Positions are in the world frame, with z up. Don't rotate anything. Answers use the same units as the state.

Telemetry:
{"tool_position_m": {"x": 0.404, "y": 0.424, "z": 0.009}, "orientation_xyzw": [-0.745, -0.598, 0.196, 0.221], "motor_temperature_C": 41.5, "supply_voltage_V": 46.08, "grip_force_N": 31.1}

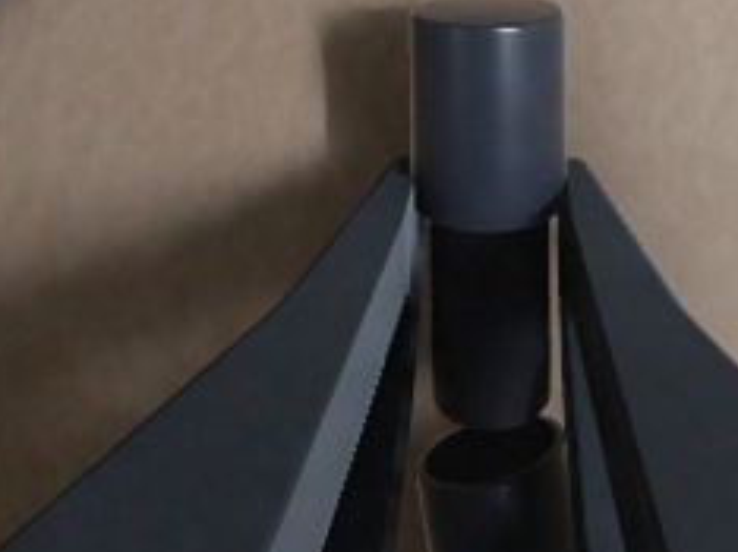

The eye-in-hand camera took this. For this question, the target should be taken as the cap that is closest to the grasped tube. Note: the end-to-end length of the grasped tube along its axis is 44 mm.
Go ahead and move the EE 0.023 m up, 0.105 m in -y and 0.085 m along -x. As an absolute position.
{"x": 0.319, "y": 0.319, "z": 0.032}
